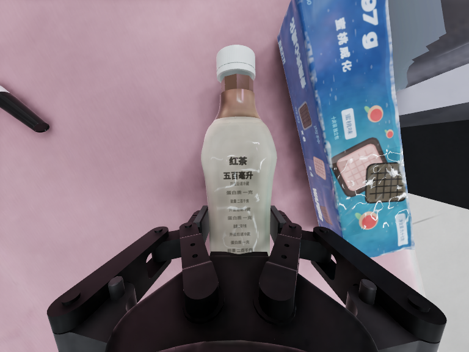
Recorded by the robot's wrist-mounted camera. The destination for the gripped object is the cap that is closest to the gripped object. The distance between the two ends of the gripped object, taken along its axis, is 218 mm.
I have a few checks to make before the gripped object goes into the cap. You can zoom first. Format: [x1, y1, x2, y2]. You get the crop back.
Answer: [150, 30, 320, 200]
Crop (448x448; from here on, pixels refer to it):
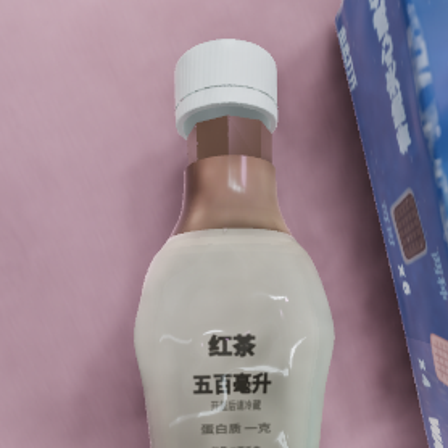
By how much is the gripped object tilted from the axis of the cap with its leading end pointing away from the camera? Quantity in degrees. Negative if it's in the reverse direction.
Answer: 1
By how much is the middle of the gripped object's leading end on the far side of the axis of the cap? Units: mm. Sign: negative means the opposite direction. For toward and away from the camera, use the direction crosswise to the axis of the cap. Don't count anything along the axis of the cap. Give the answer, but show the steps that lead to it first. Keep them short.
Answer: Leading end at [229, 135], cap at [226, 128]
Gap along the axis ≈ 3.0 mm
Pushed straight in, it lands at [229, 124]
Its miss has a component of 3.2 px toward the camera
Scale that way ≈ 1.49 px/mm
Offset = 3.2 / 1.49 = 2.1 mm
Answer: -2.1
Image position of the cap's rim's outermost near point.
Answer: [225, 105]
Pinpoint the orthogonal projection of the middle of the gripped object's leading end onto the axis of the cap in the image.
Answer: [226, 138]
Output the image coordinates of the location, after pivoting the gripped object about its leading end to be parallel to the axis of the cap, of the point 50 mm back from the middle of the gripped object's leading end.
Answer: [232, 303]
